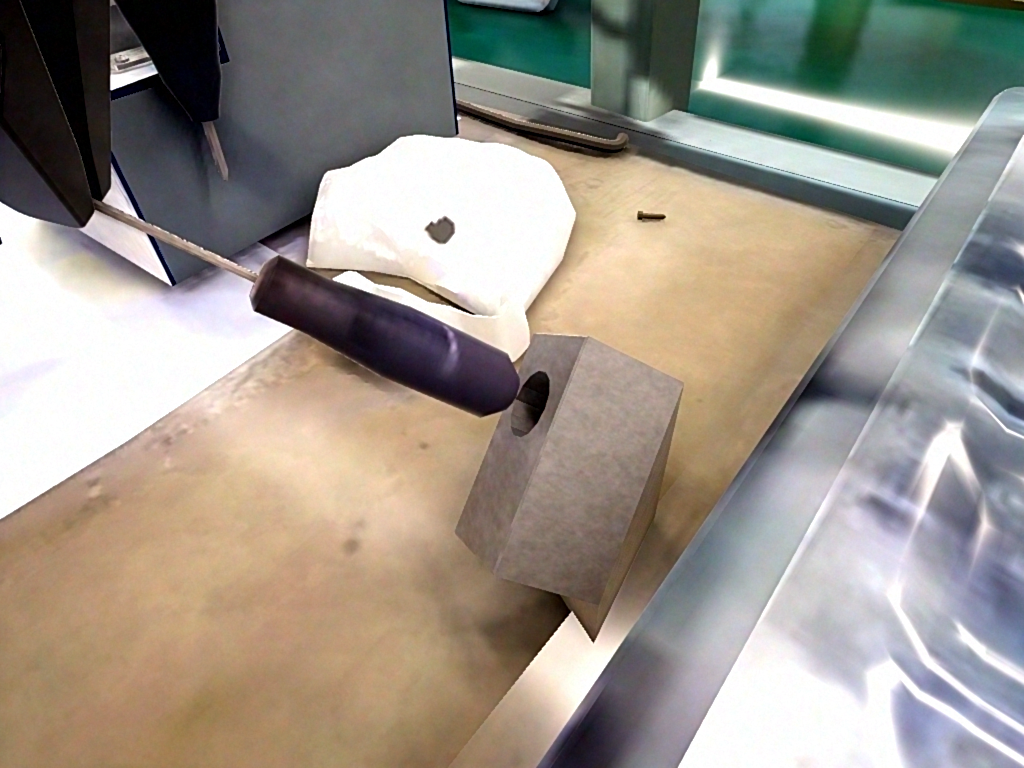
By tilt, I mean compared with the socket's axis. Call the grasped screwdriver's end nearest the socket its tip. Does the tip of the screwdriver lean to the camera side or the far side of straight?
It leans to the far side, by 3.3°.

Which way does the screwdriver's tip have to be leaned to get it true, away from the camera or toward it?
Toward
